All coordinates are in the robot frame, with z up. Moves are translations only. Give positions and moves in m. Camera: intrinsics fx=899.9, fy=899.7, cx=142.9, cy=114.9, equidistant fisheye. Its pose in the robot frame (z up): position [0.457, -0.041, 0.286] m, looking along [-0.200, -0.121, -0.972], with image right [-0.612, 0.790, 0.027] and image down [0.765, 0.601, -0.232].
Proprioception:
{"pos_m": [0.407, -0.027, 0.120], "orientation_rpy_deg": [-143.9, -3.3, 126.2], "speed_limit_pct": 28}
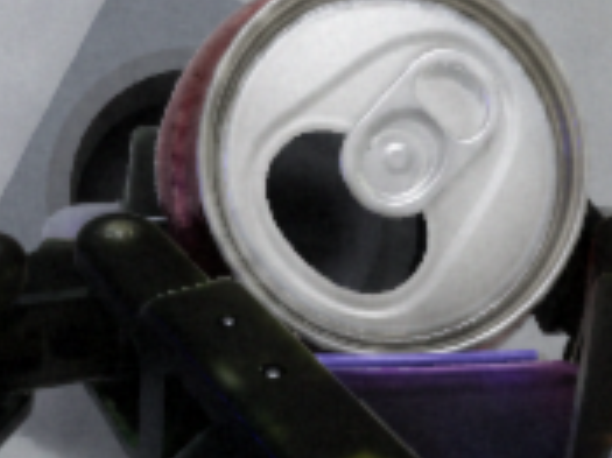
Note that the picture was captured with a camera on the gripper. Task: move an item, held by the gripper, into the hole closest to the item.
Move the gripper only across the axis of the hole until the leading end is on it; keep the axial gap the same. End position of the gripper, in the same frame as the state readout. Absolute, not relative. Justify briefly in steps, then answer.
Now at [0.407, -0.027, 0.120]
Move by [0.007, -0.026, 0.000]
x: 0.407 + 0.007 = 0.414
y: -0.027 - 0.026 = -0.053
z: 0.120 + 0.000 = 0.120
Answer: [0.414, -0.053, 0.120]
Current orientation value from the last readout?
[-143.9, -3.3, 126.2]
